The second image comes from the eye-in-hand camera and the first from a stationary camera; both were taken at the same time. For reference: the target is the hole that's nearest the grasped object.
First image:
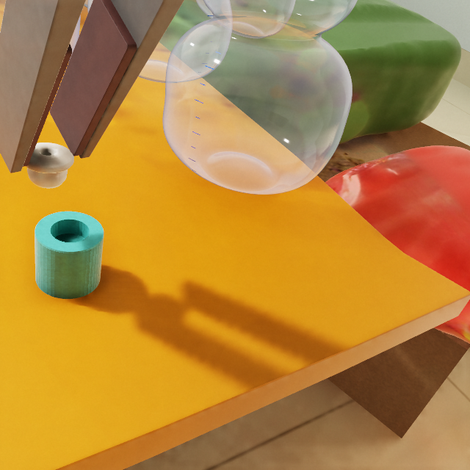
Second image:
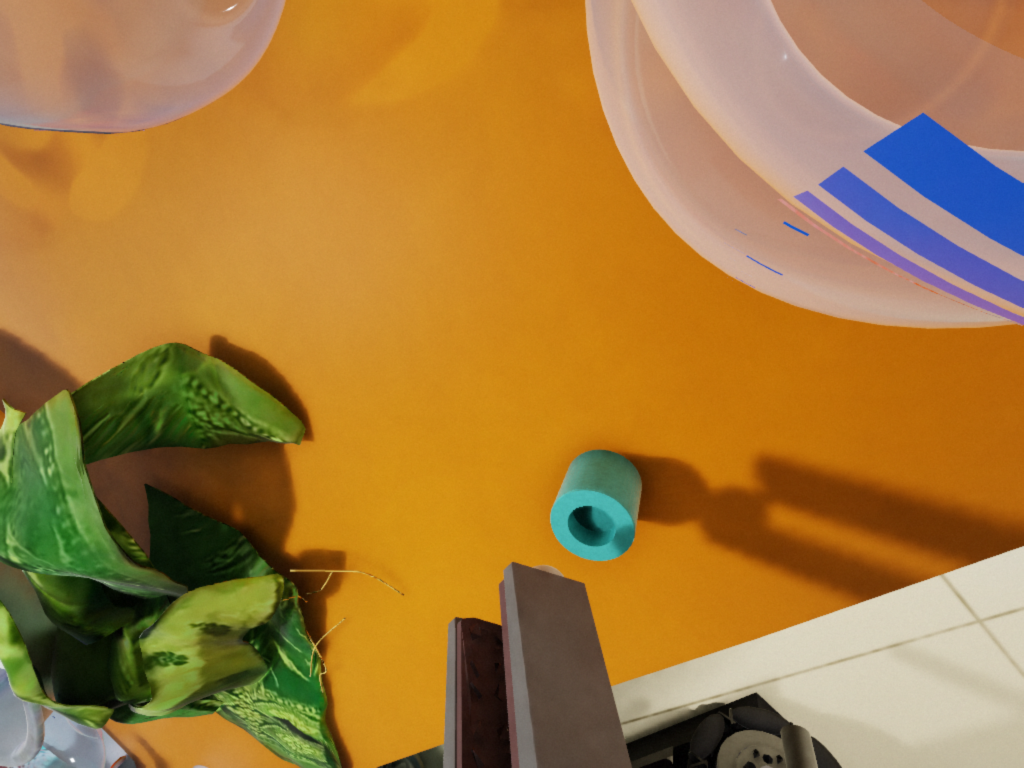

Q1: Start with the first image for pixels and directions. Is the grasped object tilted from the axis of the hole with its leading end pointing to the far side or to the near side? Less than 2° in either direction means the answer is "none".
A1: none

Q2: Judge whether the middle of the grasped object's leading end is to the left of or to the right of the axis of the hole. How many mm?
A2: left, 8.0 mm

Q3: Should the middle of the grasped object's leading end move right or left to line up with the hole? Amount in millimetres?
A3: right, 8.0 mm

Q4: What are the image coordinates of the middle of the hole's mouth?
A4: [70, 230]

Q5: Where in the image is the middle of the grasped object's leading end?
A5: [47, 180]

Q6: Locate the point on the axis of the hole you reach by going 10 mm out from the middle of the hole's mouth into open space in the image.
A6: [70, 209]

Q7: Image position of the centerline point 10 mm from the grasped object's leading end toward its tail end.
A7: [47, 155]

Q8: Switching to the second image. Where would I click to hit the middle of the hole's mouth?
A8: [591, 526]

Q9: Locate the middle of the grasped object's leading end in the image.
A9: [547, 580]

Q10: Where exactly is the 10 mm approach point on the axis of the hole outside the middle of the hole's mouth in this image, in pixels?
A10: [585, 549]

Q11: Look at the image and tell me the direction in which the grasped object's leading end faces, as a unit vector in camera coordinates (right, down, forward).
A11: [0.32, -0.35, 0.88]

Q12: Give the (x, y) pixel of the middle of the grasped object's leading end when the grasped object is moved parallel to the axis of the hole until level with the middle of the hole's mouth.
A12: [565, 529]

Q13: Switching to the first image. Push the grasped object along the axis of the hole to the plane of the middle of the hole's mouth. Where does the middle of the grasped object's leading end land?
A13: [47, 228]
